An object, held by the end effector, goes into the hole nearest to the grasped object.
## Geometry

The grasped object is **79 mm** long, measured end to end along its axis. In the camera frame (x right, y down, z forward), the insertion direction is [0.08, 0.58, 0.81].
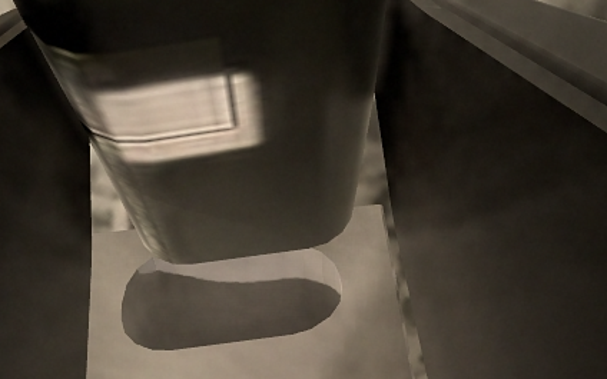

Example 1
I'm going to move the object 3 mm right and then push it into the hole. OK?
No. That move goes the wrong way. Tilt the object's back end 22.6° farther from the camera, pivoting on its leading end. Move the object 3 mm left. Then guide it straight in.
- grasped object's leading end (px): (245, 208)
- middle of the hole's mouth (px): (230, 292)
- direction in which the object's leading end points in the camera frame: [0.04, 0.22, 0.97]
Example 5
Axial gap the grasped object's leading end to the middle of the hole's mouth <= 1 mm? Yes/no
no
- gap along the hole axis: 14 mm
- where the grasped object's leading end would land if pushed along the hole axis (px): (256, 286)
